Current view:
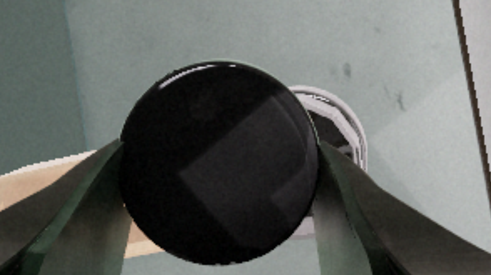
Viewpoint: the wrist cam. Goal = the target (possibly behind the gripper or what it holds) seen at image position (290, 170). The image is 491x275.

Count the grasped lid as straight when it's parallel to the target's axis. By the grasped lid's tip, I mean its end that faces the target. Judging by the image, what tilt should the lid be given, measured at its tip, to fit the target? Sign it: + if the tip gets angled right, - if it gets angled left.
11°
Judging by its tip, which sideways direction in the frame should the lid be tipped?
Right
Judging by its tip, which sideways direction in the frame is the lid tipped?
Left
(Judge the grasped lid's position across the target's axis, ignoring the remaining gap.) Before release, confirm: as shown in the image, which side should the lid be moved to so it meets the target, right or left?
Right
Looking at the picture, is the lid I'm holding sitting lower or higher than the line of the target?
higher
